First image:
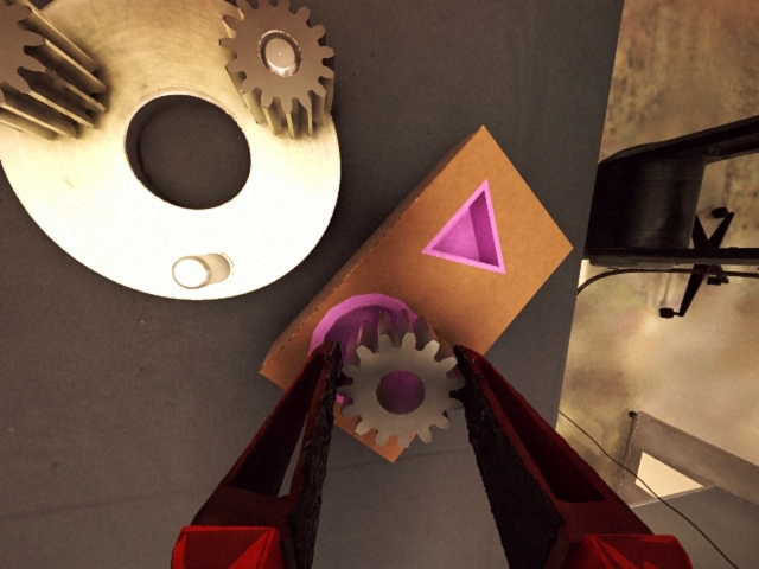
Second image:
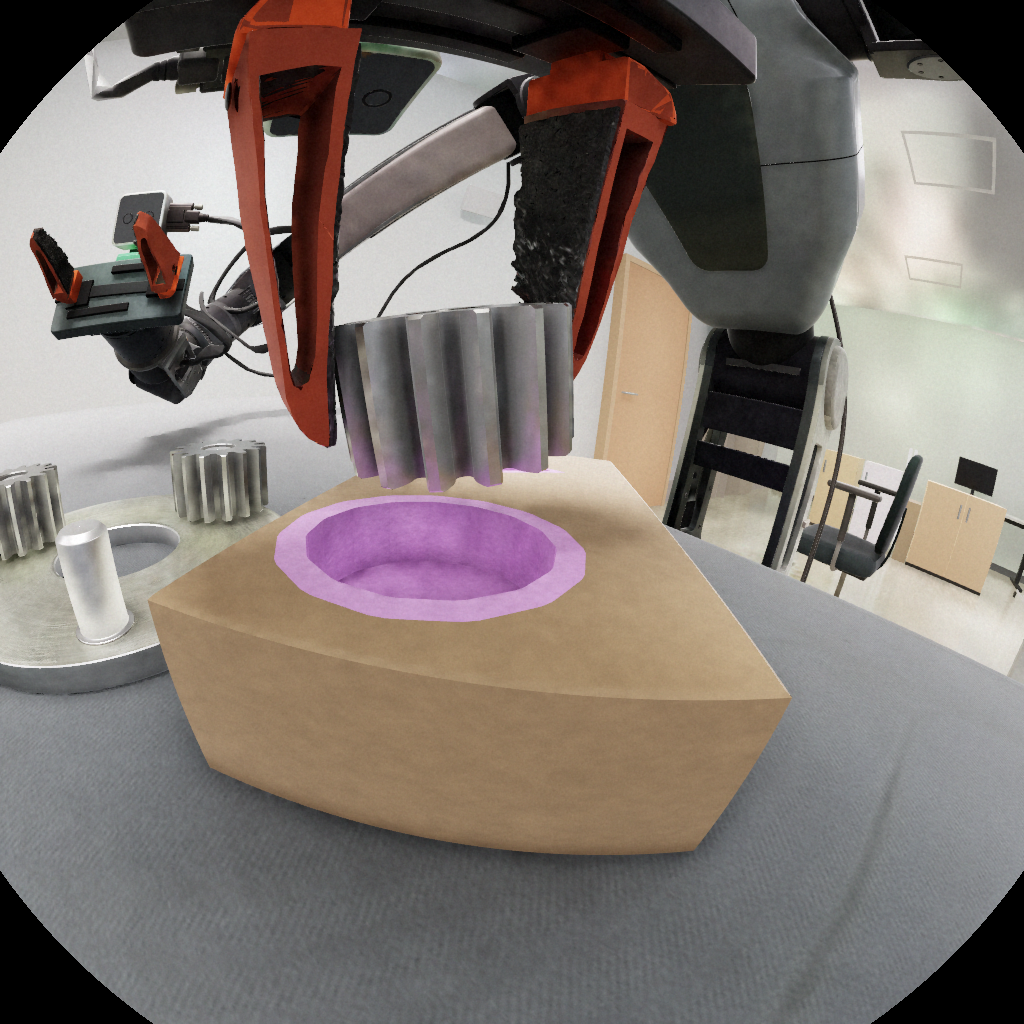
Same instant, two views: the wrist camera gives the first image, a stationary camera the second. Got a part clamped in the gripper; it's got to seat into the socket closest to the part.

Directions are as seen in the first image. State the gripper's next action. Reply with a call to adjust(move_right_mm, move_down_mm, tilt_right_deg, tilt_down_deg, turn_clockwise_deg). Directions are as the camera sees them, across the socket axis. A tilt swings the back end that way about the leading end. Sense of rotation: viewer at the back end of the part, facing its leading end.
adjust(-7.8, 3.8, 14, -3, 0)

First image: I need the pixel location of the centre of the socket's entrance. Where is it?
(370, 352)

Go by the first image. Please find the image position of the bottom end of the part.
(396, 356)

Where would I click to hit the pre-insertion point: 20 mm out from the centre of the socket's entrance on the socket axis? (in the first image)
(380, 371)

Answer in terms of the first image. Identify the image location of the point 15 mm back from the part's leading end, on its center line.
(398, 375)

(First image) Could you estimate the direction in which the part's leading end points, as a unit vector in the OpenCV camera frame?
[0.01, -0.18, 0.98]

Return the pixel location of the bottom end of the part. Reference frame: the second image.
(461, 444)

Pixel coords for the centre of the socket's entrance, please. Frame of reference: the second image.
(431, 537)

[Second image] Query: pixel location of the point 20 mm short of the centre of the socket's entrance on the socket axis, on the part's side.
(437, 428)

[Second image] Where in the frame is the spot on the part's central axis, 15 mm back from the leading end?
(453, 366)

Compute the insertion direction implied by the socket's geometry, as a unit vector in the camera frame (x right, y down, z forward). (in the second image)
[-0.10, 0.95, 0.29]

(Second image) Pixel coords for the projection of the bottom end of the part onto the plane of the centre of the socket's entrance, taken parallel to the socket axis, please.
(455, 525)

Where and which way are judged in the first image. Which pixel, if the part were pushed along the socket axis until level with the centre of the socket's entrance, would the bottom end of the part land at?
(386, 343)

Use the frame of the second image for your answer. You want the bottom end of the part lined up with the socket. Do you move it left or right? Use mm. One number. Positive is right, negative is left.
-5

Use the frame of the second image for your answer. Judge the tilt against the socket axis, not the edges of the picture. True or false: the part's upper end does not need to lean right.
false

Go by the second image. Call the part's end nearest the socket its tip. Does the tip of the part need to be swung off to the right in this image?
No.
